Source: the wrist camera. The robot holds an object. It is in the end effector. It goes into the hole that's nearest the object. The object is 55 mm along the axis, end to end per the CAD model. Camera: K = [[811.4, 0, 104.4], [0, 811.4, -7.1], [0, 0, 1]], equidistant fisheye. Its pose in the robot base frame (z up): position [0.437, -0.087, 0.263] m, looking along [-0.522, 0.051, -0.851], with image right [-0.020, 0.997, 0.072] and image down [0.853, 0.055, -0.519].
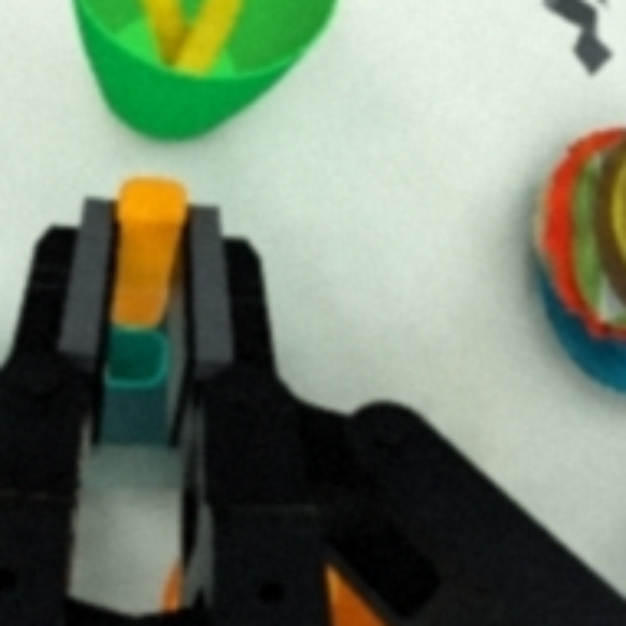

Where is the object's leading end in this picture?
(136, 309)

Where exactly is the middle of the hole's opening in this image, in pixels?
(128, 356)

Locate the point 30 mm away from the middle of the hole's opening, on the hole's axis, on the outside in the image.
(126, 297)

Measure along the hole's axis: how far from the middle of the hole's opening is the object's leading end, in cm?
1.98 cm

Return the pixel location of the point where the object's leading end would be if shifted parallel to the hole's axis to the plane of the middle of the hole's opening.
(136, 347)

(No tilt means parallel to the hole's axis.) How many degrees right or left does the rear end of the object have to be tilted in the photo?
3° left.

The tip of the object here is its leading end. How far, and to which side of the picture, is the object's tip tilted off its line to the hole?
3° to the left

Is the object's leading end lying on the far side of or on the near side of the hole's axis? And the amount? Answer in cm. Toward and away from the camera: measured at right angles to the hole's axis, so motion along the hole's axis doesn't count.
far side, 0.23 cm

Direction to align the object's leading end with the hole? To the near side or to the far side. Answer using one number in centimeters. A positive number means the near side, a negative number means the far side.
0.23

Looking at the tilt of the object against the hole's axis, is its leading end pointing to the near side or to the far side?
far side

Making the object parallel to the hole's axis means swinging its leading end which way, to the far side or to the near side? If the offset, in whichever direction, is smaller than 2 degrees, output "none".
near side

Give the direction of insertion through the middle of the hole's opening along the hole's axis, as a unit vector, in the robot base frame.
[0.32, 0.11, -0.94]

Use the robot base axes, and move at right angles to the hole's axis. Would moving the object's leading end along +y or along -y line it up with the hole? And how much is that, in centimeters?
-y, 0.20 cm

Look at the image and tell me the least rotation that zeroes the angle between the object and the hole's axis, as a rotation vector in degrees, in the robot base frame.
[4, -9, 0]
